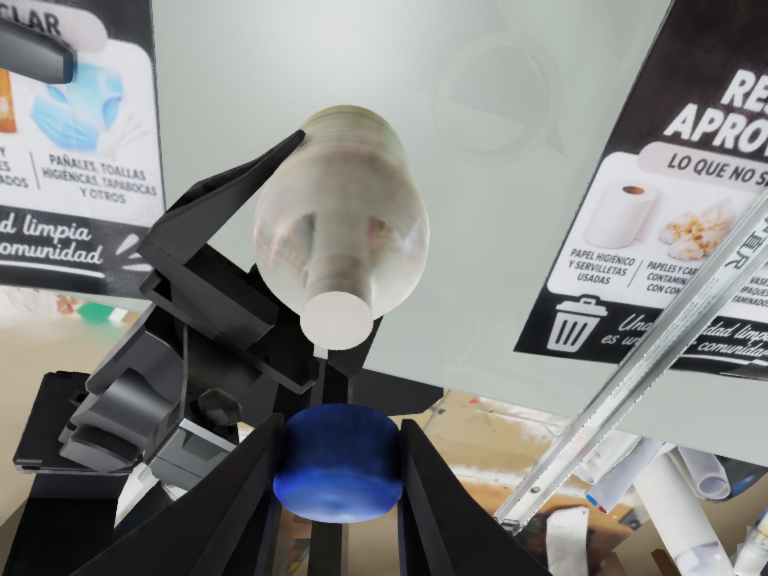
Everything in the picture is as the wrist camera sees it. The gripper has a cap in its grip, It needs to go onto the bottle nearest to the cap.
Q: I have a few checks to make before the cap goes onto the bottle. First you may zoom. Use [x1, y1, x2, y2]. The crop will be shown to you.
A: [220, 260, 530, 570]
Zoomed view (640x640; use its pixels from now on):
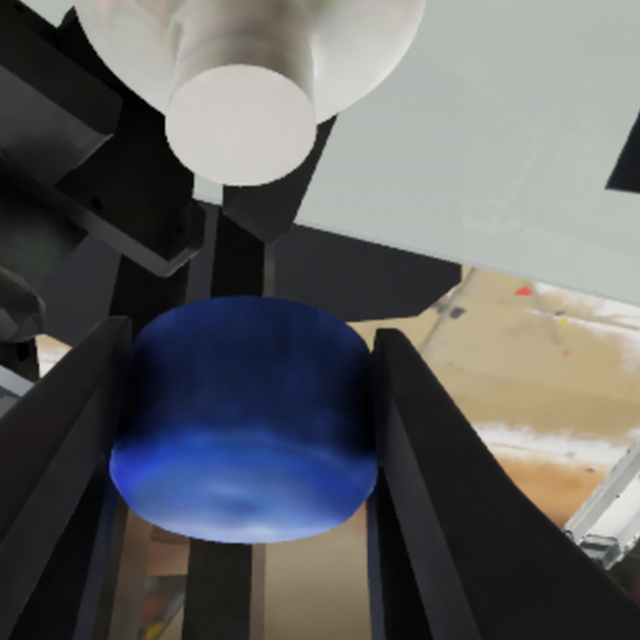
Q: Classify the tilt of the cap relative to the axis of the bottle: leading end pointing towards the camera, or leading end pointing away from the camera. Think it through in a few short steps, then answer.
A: Leading end at [252, 364]
10 mm back along its center line: [246, 448]
If it were straight, that would be at [249, 440]
The difference has a component of 8.7 px away from the camera
At about 5.65 px/mm, that's 8.7 / 5.65 = 1.5 mm
Its back end leans asin(1.5 / 10) = 9° that way, so its leading end points towards the camera
So: towards
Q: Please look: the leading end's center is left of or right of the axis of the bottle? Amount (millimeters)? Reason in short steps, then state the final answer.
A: Leading end at [252, 364], bottle at [241, 128]
Gap along the axis ≈ 44.9 mm
Pushed straight on, it lands at [261, 134]
Its miss has a component of 20.9 px right
Scale that way ≈ 6.25 px/mm
Offset = 20.9 / 6.25 = 3.3 mm
So: right, 3.3 mm
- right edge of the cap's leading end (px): [371, 370]
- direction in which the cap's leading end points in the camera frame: [-0.01, -0.65, 0.76]
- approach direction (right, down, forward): [-0.05, -0.53, 0.85]
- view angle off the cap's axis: 60 degrees
